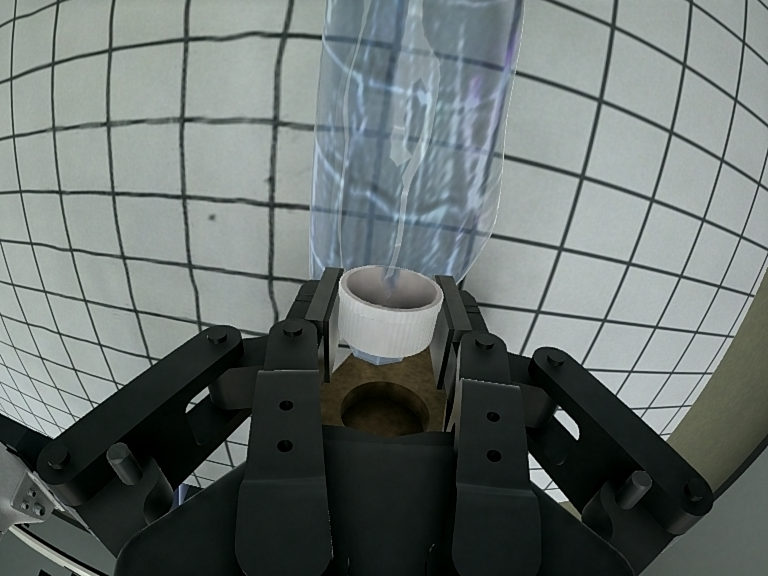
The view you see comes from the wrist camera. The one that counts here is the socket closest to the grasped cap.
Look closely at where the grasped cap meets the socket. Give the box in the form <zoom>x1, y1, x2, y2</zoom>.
<zoom>250, 250, 500, 500</zoom>
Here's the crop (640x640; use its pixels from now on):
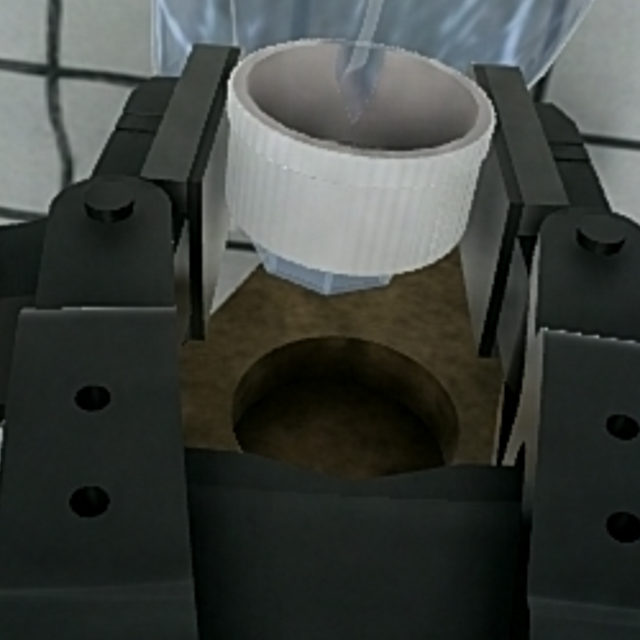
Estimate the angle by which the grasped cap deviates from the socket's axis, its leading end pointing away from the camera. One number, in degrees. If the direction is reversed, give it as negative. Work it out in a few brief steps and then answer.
Leading end at (345, 207)
10 mm back along its center line: (356, 139)
If it were straight, that would be at (356, 142)
The difference has a component of 2.8 px farther from the camera
At about 4.34 px/mm, that's 2.8 / 4.34 = 0.6 mm
Its tail end leans asin(0.6 / 10) = 3° that way, so its leading end points closer to the camera
Final answer: -3
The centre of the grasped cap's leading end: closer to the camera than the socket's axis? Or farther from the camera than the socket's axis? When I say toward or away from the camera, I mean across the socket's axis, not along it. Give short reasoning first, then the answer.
Leading end at (345, 207), socket at (346, 416)
Gap along the axis ≈ 28.5 mm
Pushed straight in, it lands at (319, 361)
Its miss has a component of 48.5 px farther from the camera
Scale that way ≈ 5.08 px/mm
Offset = 48.5 / 5.08 = 9.5 mm
Final answer: farther
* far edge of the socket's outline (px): (359, 338)
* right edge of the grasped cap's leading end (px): (464, 227)
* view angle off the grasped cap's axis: 58 degrees
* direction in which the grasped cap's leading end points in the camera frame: [-0.13, 0.89, 0.43]
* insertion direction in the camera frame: [-0.13, 0.86, 0.49]
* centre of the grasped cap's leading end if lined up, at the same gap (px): (378, 261)
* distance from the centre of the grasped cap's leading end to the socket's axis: 10.9 mm
